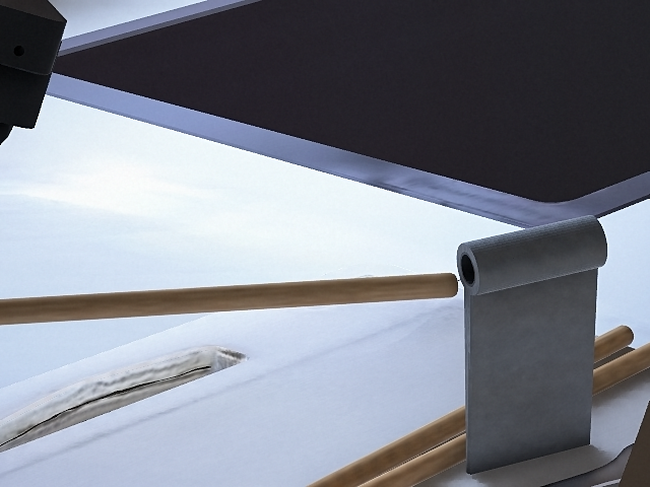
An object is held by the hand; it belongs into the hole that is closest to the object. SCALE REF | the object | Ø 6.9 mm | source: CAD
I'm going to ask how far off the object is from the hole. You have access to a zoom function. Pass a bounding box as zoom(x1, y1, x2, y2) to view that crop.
zoom(370, 210, 500, 340)
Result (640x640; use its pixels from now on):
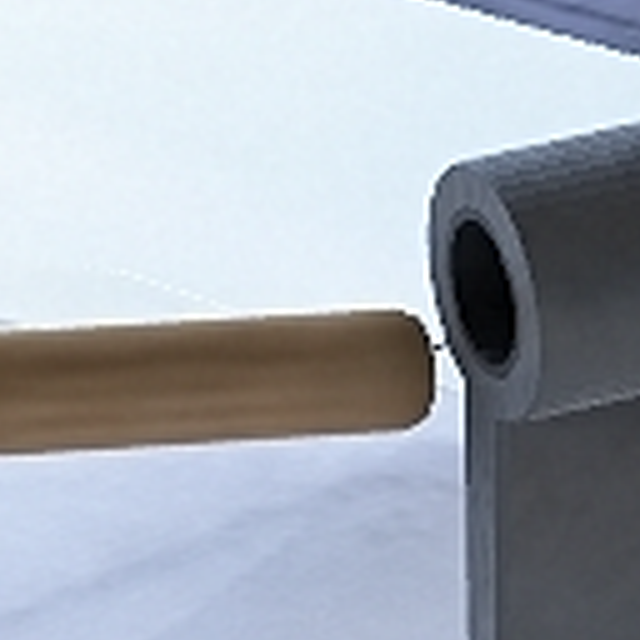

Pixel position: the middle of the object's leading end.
(420, 368)

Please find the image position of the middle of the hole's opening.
(482, 292)

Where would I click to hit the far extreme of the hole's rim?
(455, 299)

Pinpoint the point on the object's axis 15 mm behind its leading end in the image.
(166, 384)

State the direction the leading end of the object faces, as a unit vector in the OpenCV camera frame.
[0.96, -0.05, 0.28]

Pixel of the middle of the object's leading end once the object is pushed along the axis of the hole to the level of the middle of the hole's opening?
(439, 364)

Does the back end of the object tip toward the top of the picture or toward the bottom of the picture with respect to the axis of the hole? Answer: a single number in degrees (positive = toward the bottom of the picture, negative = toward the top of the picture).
-8.7

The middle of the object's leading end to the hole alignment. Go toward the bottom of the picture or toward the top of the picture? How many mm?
3.4 mm up

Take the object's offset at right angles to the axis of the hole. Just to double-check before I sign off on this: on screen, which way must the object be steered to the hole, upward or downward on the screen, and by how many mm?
Upward, 3.4 mm

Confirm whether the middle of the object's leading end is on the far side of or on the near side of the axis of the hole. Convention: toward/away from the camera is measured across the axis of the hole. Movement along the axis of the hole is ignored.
Far side
